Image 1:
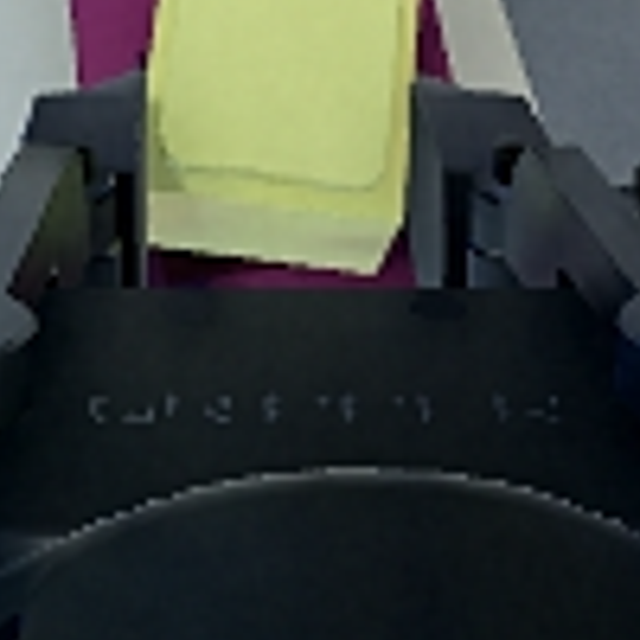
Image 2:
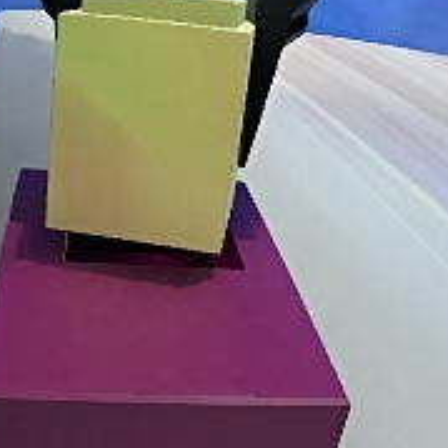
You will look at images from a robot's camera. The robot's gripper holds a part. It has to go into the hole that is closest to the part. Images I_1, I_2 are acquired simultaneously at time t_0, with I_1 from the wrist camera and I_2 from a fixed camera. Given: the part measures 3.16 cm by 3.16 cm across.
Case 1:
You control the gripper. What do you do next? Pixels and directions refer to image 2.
Swing the part's tail end 5° nearer to the camera, pivoting on its bottom. Turn it 15° anticlockwise, as seen from its tail end. Shift the part 1 mm to the right. Then push it straight in.
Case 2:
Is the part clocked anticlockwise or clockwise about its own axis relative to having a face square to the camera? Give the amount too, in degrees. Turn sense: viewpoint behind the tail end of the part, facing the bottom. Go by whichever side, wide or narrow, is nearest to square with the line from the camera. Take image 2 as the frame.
Clockwise, 9°
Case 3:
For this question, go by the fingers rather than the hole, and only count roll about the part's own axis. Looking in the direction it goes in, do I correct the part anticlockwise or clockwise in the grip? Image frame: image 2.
anticlockwise
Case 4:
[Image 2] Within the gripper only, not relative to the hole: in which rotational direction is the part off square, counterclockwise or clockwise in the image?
Clockwise
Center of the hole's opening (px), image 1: (265, 149)
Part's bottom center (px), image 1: (270, 141)
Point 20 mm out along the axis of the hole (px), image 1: (268, 102)
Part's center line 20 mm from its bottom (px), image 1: (275, 107)
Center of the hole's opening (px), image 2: (149, 225)
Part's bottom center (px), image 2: (147, 212)
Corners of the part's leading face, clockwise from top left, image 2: (90, 179), (233, 201), (219, 255), (45, 227)
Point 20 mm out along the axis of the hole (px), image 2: (160, 129)
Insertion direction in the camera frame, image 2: [-0.11, 0.84, 0.52]
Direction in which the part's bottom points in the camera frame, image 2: [-0.10, 0.89, 0.45]
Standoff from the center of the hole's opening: 3 mm
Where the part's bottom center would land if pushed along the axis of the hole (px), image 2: (145, 225)
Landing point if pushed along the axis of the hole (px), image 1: (270, 148)
